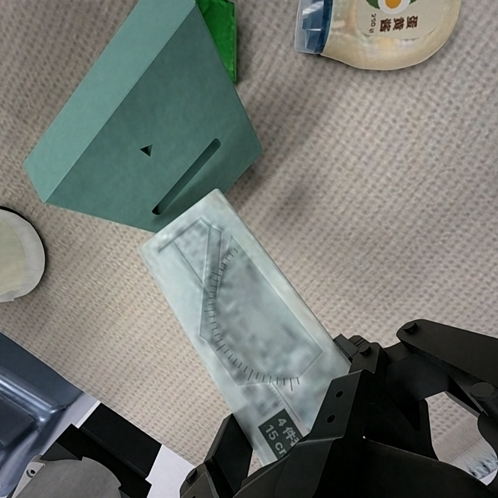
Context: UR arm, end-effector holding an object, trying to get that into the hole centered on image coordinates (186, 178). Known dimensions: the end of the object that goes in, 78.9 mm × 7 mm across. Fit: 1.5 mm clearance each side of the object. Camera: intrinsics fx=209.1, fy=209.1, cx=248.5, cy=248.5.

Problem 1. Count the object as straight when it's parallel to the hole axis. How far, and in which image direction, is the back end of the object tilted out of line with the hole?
6° to the left
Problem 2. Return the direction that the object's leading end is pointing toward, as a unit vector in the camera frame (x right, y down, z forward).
[-0.57, -0.78, 0.25]
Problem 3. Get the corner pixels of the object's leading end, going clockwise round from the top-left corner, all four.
(135, 248), (216, 186), (218, 190), (141, 249)
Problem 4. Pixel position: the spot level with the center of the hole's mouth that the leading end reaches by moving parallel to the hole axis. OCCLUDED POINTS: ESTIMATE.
(160, 197)
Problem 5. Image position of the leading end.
(177, 218)
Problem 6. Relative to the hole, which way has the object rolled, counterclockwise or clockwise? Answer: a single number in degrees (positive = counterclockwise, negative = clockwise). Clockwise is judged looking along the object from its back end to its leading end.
-8
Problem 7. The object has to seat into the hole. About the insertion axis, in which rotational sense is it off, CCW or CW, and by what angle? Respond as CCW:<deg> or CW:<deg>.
CW:8
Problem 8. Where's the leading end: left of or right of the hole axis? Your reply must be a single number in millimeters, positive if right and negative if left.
-26.1
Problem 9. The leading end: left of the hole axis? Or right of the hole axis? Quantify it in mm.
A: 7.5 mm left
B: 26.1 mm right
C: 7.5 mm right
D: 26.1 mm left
D
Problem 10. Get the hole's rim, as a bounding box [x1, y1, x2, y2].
[150, 136, 222, 215]
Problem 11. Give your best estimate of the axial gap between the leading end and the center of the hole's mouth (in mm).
27.0
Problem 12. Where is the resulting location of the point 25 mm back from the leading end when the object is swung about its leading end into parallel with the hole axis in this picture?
(195, 241)
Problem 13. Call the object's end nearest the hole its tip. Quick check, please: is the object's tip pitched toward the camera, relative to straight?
Yes
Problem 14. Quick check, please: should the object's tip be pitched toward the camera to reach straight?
No
